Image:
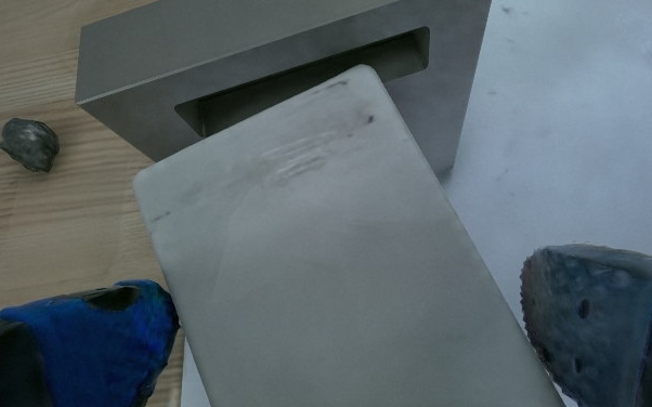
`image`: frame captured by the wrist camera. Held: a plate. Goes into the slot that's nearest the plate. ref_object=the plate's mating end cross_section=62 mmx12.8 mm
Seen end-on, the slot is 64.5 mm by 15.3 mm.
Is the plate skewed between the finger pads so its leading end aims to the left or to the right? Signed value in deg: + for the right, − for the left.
-22
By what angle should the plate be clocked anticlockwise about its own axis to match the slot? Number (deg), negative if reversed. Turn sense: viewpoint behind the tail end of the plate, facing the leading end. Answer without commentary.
3
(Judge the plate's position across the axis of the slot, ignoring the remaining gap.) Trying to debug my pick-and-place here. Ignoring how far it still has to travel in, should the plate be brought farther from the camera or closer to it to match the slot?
Closer
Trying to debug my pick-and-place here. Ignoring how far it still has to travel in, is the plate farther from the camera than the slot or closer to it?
Farther
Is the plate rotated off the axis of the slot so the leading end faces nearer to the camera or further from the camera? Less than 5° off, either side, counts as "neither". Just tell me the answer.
Nearer
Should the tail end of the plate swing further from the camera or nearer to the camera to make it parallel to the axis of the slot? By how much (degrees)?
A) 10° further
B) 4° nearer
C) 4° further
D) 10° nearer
D
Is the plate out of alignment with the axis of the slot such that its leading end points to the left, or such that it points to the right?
Left
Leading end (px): (255,124)
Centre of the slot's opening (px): (305,86)
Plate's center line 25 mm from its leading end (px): (297,215)
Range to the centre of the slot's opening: 9.9 cm
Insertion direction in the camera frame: [-0.22, -0.88, 0.42]
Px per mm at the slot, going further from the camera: 2.7
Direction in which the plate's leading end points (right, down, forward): [-0.43, -0.87, 0.22]
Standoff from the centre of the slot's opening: 7.9 mm
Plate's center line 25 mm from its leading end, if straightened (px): (270,217)
